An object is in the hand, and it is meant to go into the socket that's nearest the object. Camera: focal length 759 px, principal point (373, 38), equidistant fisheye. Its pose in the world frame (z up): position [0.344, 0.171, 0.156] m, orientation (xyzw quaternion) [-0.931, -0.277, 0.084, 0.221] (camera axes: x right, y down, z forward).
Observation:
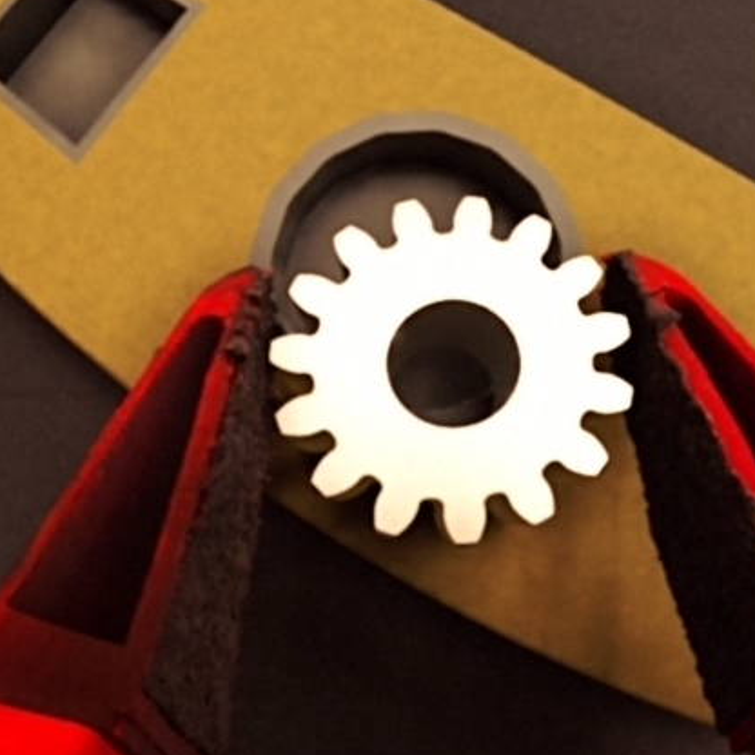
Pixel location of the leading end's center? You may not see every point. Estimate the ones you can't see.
(442, 395)
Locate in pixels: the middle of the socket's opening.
(417, 266)
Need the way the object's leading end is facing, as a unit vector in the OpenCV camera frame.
[0.03, 0.59, 0.81]
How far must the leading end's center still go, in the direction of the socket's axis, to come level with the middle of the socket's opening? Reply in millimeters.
Can't tell exactly when looking along the axis: probably 0 to 8 mm. A look from the side would settle it.
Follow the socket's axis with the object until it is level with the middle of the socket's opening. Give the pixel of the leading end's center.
(441, 396)
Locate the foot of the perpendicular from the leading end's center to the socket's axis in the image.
(418, 262)
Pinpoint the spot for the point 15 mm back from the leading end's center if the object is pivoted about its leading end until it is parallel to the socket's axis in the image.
(448, 395)
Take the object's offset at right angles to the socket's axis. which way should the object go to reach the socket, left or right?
left
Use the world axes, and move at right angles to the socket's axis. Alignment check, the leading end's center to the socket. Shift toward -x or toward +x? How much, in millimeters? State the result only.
13.7 mm -x
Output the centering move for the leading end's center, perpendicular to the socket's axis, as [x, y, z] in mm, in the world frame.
[-13.7, 14.9, 0.0]
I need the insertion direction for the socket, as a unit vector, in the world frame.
[0.00, 0.00, -1.00]
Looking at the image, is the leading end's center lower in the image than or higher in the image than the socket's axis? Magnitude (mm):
20.0 mm lower
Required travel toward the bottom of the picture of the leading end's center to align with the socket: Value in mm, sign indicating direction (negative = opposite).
-20.0
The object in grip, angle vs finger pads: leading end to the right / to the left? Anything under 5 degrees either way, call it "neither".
neither
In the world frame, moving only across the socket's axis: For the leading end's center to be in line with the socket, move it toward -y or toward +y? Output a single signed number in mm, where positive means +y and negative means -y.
14.9
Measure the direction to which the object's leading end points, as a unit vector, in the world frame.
[0.08, -0.12, -0.99]
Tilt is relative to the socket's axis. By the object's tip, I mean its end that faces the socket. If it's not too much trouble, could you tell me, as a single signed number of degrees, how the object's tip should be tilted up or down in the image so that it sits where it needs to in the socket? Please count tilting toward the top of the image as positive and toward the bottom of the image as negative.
+8.6°
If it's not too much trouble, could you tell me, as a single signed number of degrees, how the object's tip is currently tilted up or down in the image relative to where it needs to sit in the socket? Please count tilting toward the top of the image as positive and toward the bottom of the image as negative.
-8.6°
